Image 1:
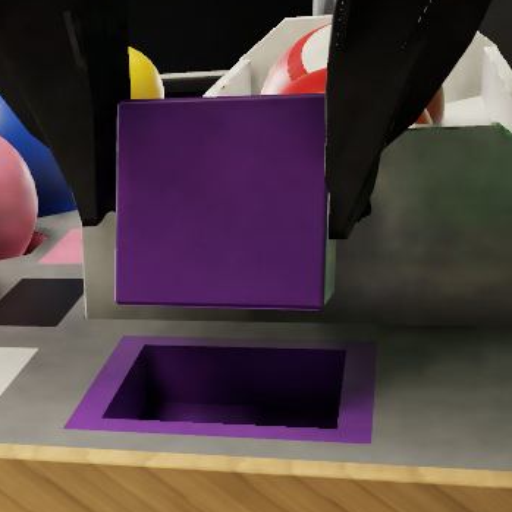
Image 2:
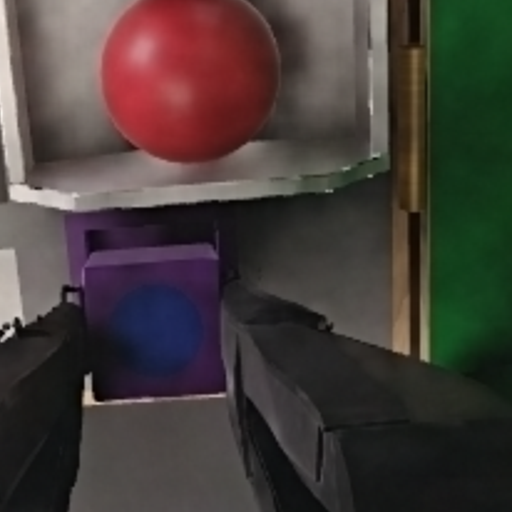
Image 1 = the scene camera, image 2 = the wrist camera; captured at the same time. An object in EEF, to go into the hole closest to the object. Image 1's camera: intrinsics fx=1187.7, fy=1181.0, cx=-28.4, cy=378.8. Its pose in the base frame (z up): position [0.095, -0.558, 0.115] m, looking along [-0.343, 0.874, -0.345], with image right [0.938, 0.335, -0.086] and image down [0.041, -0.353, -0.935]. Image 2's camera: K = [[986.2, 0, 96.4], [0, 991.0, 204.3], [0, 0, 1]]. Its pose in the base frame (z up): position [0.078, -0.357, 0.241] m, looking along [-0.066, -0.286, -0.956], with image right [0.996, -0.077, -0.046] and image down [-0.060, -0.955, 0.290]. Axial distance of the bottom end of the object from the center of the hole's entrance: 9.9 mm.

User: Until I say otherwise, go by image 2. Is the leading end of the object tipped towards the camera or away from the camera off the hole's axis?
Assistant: away
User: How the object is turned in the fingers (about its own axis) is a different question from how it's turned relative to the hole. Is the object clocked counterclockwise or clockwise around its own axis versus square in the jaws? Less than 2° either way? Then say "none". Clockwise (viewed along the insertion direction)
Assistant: none
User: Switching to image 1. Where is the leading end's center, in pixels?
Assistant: (229, 300)
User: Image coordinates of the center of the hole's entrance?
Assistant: (229, 382)
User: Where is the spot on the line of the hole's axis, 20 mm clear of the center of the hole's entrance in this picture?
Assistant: (227, 215)
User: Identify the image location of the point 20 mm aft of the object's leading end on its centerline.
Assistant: (234, 122)
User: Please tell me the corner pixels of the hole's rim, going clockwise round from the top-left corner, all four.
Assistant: (144, 344), (349, 350), (335, 429), (97, 417)
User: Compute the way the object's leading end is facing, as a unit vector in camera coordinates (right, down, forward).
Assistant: [0.00, 0.99, 0.14]
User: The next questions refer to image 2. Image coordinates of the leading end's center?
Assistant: (155, 307)
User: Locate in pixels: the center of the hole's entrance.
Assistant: (154, 288)
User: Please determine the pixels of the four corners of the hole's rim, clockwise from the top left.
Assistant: (83, 229), (218, 221), (223, 344), (93, 351)
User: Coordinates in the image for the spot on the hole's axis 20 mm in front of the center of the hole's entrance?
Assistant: (155, 331)
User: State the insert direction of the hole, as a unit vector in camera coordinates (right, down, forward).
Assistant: [0.05, -0.29, 0.96]
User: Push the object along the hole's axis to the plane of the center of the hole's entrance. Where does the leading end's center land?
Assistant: (154, 287)
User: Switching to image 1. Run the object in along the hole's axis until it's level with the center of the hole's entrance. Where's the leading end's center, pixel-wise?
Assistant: (230, 381)
